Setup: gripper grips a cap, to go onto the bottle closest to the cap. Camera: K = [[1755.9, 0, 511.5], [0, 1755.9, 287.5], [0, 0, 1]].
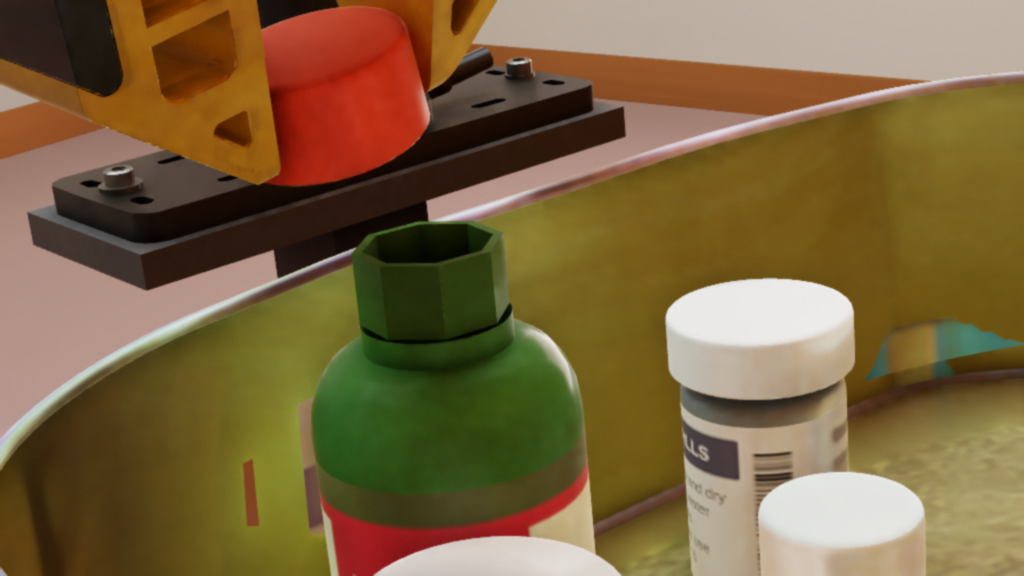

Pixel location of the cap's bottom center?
(336, 139)

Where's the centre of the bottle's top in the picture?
(428, 242)

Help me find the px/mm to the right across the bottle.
6.9

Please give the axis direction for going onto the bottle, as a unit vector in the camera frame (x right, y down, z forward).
[0.09, 0.94, 0.33]

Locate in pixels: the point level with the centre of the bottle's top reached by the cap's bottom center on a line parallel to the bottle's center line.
(351, 252)

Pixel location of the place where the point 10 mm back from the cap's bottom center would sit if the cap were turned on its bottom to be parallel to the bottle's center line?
(327, 70)

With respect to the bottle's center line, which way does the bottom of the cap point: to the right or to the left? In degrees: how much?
8° right

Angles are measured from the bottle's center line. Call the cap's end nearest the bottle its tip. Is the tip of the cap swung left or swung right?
It's swung right.

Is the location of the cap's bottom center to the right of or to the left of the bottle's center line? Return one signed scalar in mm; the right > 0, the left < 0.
-11.2

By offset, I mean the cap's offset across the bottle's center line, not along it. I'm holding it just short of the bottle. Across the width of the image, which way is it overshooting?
To the left.

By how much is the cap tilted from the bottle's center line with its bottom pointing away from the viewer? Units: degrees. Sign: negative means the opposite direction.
11

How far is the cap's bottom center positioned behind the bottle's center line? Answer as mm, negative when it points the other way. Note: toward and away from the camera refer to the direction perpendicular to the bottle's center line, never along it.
-0.5

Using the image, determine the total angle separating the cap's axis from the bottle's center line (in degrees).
13
